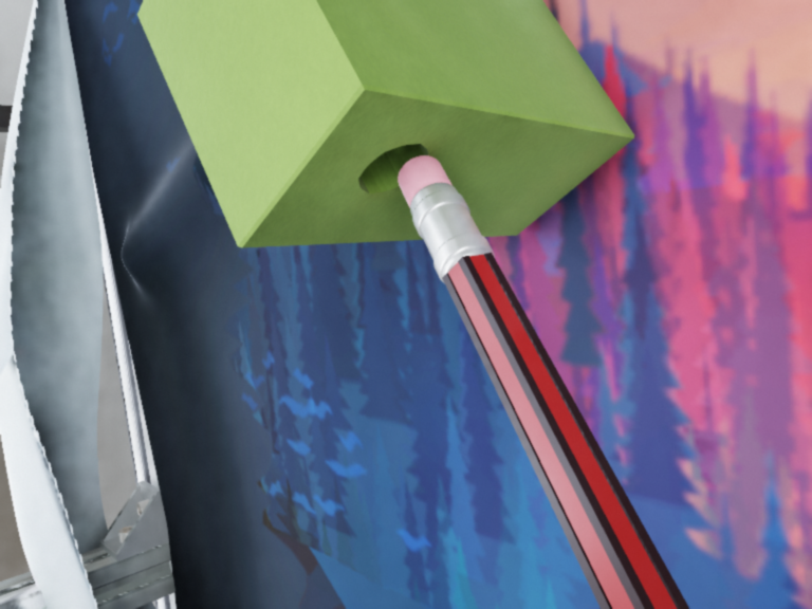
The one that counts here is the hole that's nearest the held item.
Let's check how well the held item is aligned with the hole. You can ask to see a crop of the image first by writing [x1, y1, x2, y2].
[260, 90, 490, 320]
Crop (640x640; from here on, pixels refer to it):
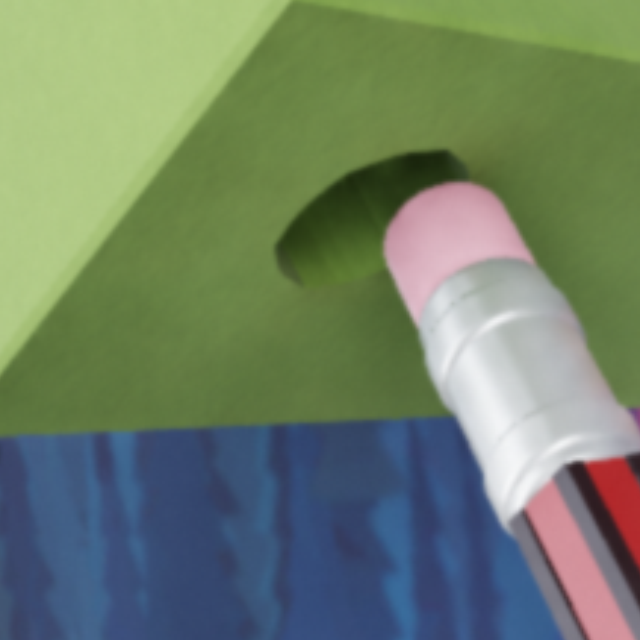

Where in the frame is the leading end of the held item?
(441, 227)

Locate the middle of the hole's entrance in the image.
(373, 221)

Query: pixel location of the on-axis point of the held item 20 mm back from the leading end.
(572, 480)

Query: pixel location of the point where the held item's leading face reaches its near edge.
(419, 184)

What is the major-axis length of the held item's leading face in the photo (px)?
130 px

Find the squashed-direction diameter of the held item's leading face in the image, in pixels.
93 px

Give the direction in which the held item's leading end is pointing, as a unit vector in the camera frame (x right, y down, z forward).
[-0.31, -0.74, 0.59]

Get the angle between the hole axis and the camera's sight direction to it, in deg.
63 deg

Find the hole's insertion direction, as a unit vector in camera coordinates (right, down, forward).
[-0.43, -0.85, 0.29]

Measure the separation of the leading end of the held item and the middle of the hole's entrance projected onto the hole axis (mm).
1.0 mm

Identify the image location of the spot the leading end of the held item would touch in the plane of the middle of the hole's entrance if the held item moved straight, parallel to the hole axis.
(433, 213)

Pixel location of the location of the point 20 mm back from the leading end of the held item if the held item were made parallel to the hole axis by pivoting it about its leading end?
(607, 529)

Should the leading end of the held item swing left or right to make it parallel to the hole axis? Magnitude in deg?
Left, 1 deg

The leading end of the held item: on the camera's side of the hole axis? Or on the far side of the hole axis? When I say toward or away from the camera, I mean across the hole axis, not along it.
Far side

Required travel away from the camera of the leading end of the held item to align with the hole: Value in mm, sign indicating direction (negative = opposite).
-2.7

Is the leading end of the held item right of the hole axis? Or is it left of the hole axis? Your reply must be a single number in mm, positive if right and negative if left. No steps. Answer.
3.1

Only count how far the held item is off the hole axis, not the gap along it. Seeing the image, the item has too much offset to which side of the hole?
The right

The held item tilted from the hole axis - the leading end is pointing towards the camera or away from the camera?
Away

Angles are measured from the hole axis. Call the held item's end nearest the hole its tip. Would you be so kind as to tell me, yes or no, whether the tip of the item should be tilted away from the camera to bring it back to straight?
No
